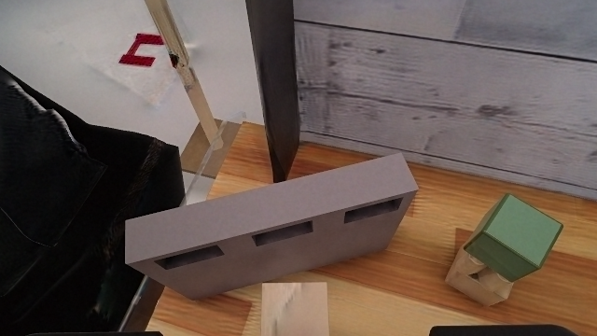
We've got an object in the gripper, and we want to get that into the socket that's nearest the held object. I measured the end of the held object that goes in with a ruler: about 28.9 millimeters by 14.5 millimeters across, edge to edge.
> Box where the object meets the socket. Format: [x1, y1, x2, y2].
[200, 156, 380, 336]
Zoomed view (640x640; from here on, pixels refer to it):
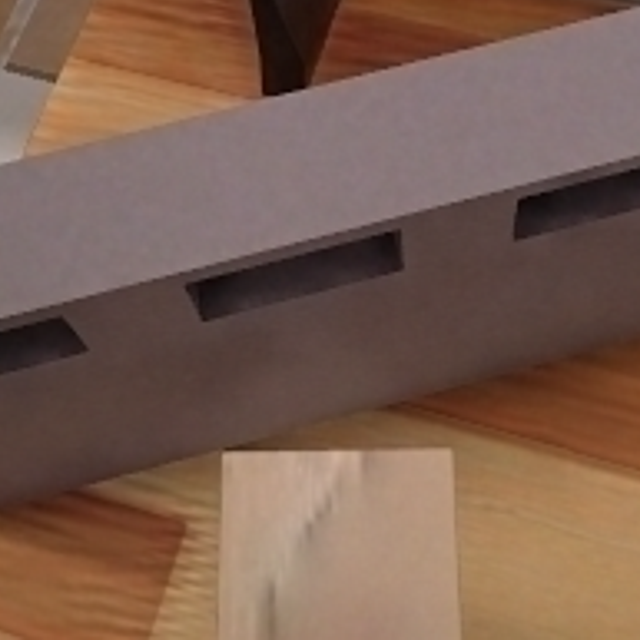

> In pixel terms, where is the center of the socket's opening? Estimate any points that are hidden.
[298, 277]

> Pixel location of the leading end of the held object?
[338, 456]

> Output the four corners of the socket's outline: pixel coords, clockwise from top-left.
[183, 284], [401, 228], [403, 270], [202, 322]

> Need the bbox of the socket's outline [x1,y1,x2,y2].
[183, 228, 403, 322]

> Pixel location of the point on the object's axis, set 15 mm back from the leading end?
[339, 583]

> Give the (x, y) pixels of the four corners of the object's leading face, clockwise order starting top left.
[221, 450], [453, 446], [446, 462], [232, 466]

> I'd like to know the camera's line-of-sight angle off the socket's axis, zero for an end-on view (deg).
69 degrees

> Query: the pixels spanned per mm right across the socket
7.0

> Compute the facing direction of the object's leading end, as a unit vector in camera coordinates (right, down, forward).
[-0.01, -0.89, 0.45]

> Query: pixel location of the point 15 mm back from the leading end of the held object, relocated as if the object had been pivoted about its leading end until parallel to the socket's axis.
[367, 578]

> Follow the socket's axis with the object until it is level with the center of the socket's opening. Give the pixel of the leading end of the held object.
[293, 268]

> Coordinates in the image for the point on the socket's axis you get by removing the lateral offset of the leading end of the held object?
[342, 462]

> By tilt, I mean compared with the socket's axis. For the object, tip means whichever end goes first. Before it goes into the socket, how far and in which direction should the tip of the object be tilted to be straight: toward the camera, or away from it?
4° away from the camera

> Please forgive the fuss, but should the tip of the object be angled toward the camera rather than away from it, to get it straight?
No

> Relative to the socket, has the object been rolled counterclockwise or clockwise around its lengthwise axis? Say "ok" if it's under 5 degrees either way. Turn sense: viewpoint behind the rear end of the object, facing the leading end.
ok

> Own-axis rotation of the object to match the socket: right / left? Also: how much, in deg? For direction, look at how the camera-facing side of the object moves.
Left, 2 degrees

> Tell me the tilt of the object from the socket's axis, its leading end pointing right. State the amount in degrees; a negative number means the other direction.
13

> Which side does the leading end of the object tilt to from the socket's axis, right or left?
Right

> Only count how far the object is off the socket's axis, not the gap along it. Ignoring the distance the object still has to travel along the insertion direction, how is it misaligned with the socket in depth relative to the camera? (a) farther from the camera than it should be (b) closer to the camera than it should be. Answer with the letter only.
b
